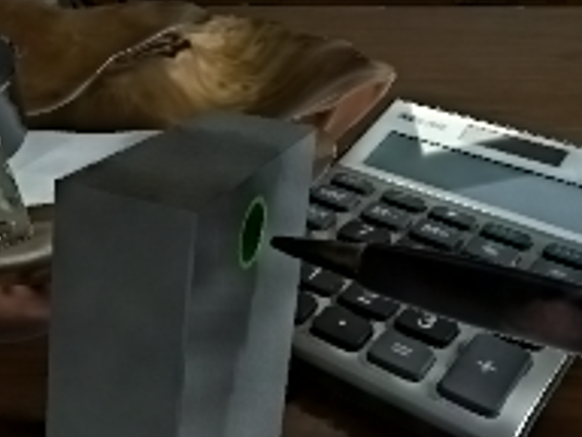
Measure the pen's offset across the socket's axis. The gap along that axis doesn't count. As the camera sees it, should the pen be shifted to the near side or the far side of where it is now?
the near side

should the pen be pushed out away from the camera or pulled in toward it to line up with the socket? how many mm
pulled in toward the camera, 4.8 mm

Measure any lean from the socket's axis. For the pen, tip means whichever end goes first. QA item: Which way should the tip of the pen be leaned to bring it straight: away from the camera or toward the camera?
The tip should be leaned 5° toward the camera.

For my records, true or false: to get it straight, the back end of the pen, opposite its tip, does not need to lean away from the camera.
False

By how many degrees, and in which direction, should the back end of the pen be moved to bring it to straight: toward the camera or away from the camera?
5°, away from the camera
